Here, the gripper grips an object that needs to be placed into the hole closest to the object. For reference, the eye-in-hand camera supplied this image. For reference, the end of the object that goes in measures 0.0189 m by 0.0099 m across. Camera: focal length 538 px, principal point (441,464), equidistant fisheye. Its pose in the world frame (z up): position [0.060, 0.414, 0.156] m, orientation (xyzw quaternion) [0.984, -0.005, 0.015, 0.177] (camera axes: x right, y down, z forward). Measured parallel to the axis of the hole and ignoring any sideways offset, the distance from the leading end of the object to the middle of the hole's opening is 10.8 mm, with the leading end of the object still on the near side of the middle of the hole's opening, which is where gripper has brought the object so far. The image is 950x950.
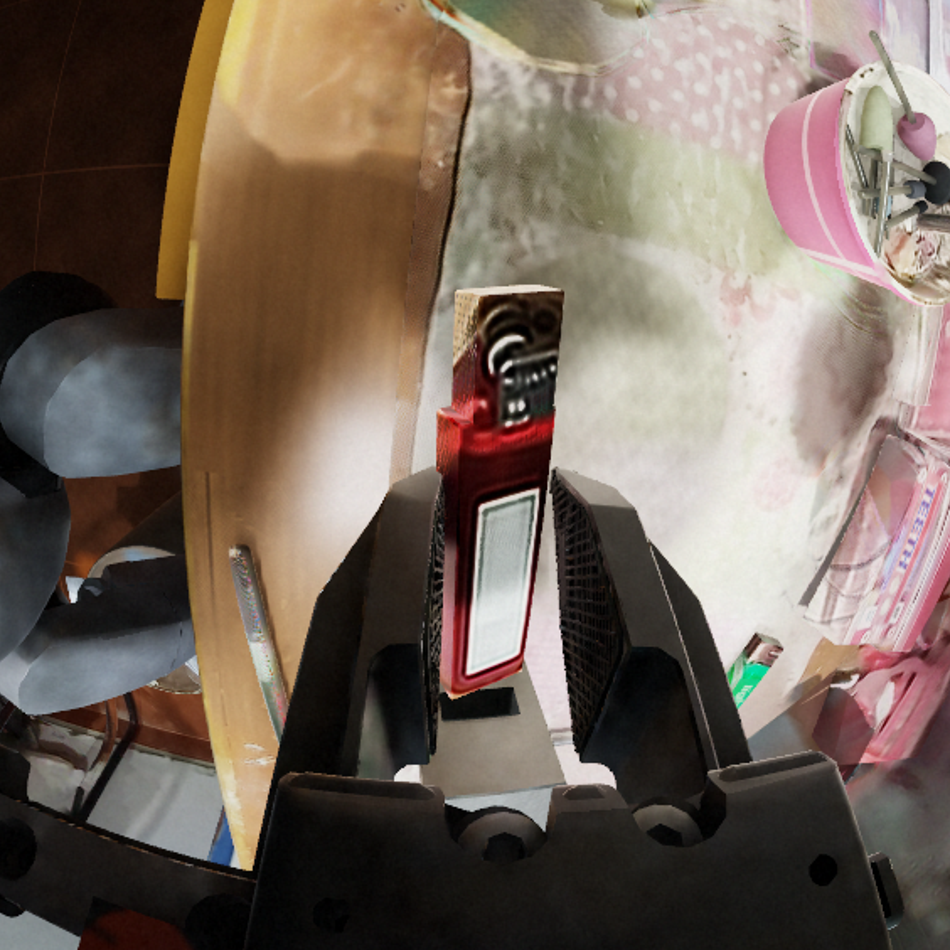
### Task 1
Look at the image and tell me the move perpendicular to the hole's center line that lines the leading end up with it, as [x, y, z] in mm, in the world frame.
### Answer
[0.6, 0.0, -0.5]

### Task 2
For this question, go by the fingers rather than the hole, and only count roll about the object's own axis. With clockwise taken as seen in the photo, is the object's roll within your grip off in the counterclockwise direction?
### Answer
Yes

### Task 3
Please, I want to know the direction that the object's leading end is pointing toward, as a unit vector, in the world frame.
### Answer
[0.00, -0.99, -0.10]

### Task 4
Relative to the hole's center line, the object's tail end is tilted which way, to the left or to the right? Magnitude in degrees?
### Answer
Right, 1 degree

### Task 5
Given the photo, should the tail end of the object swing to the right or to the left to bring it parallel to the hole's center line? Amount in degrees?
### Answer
Left, 1 degree

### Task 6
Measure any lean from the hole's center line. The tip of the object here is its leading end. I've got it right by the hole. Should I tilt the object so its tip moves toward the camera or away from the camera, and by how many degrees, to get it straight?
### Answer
Tip toward the camera, 6°

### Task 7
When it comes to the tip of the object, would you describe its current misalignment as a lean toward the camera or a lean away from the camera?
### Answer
Away

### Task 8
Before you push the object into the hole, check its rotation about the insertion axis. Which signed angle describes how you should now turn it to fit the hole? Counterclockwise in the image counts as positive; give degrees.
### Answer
-19°

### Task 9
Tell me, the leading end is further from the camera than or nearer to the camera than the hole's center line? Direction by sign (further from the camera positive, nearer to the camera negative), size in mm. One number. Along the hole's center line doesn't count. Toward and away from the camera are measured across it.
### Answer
-1

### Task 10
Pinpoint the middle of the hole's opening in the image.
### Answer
(479,703)

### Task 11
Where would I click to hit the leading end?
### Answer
(478,674)

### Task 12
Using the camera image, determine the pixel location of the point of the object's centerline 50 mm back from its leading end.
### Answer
(488,491)

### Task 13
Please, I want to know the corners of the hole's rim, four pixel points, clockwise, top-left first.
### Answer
(438,692), (513,686), (521,714), (442,722)

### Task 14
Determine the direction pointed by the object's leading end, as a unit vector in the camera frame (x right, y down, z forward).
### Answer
[0.00, 0.90, 0.44]

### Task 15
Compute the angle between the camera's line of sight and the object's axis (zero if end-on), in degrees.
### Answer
41 degrees

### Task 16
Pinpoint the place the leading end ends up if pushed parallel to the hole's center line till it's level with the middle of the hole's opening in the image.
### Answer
(476,705)

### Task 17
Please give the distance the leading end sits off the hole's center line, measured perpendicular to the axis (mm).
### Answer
1 mm
